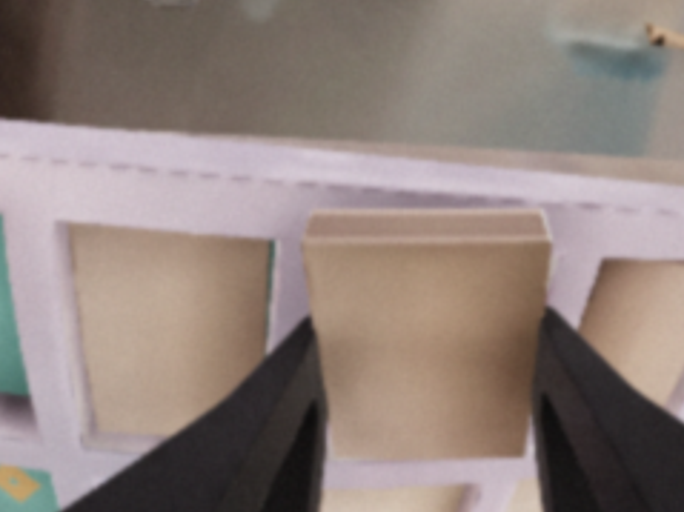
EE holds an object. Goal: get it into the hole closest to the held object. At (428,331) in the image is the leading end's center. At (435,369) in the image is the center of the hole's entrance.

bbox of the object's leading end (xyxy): [310, 207, 543, 422]
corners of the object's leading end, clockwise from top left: (310,207), (543,207), (520,421), (339,422)
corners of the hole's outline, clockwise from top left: (355,244), (561,255), (493,457), (324,462)
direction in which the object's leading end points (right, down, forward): [-0.02, -0.46, 0.89]
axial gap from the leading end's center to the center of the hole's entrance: 6.9 mm
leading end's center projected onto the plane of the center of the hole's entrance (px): (420,309)
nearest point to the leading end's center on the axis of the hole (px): (443,391)

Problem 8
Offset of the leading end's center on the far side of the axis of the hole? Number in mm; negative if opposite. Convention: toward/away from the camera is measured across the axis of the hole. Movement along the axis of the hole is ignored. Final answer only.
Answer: -16.0

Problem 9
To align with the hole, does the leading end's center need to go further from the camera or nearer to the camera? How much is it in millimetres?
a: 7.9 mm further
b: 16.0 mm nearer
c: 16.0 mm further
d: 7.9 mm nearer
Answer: c

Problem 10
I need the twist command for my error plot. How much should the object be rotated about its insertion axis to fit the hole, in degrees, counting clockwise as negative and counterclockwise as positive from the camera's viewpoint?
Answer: -12°

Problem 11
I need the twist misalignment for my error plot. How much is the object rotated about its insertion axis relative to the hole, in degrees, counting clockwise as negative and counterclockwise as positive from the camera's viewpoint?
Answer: 12°
